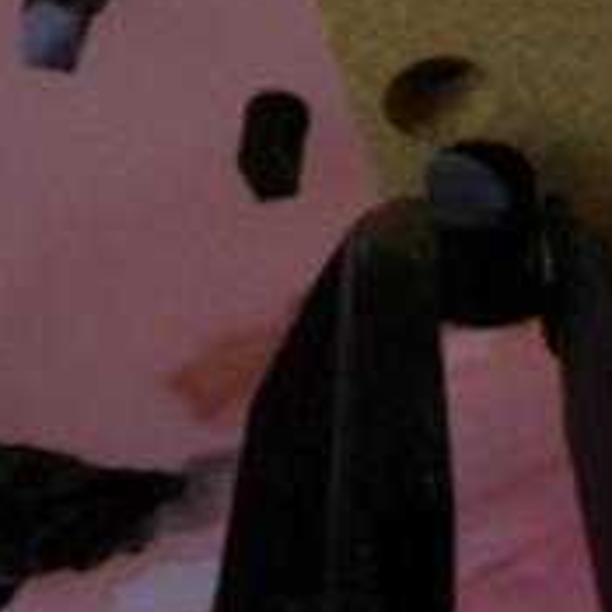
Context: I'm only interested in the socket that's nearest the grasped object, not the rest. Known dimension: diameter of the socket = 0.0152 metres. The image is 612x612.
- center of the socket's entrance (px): (440, 101)
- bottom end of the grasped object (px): (477, 160)
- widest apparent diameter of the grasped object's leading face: 103 px
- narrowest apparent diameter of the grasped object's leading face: 57 px
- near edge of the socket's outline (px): (431, 57)
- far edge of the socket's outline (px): (448, 141)
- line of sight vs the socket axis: 43°
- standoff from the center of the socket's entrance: 6.4 mm
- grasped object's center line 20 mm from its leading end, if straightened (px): (503, 288)
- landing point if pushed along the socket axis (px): (470, 126)
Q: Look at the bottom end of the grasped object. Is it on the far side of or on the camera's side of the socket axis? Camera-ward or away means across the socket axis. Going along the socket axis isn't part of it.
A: far side
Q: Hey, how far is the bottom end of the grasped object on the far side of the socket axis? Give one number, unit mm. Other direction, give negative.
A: 5.6
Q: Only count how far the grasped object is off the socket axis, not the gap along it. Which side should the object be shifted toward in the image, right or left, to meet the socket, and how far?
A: Left, 3.4 mm
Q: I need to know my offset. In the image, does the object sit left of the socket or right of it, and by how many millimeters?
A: Right of it, 3.4 mm
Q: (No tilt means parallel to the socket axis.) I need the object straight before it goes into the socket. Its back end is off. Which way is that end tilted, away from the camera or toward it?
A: Away from the camera.
